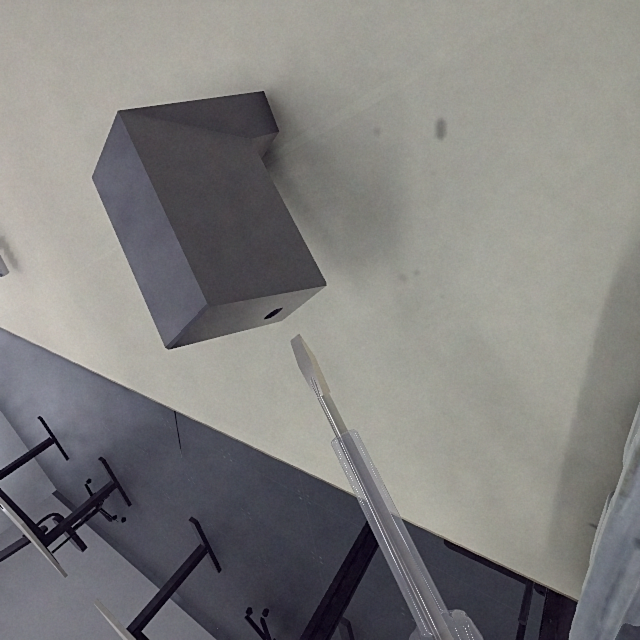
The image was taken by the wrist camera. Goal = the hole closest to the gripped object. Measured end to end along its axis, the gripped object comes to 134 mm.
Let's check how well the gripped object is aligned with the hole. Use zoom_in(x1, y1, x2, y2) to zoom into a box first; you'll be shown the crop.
zoom_in(230, 270, 410, 450)
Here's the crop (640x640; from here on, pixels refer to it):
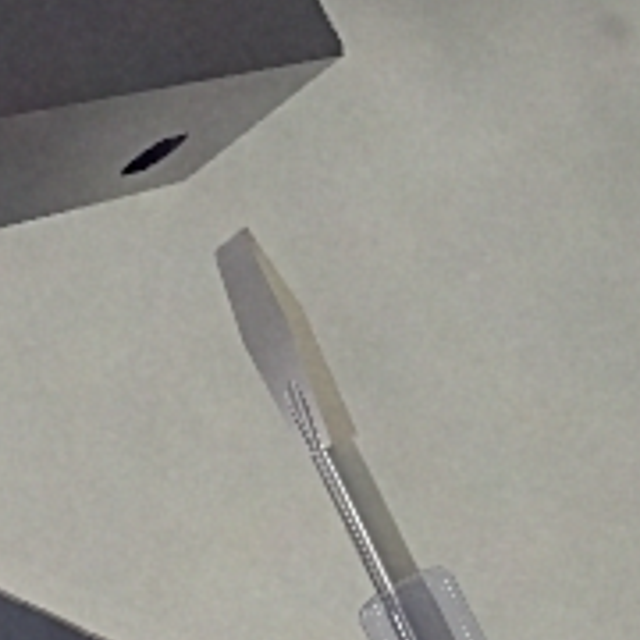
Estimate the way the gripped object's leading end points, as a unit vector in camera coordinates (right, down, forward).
[-0.44, -0.86, 0.26]
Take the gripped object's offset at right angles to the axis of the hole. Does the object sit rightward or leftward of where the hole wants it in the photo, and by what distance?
Rightward, 1.9 mm
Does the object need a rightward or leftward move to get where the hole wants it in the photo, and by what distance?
Leftward, 1.9 mm
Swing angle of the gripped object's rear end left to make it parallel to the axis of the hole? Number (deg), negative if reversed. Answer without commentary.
-0.4
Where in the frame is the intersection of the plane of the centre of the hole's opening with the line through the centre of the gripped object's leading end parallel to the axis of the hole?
(184, 147)
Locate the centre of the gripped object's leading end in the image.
(230, 240)
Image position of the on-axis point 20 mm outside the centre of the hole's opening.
(301, 454)
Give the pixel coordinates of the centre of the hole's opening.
(153, 155)
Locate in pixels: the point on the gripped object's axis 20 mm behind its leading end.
(378, 541)
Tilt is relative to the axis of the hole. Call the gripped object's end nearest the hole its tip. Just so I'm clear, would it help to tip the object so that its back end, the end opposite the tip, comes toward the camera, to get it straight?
No
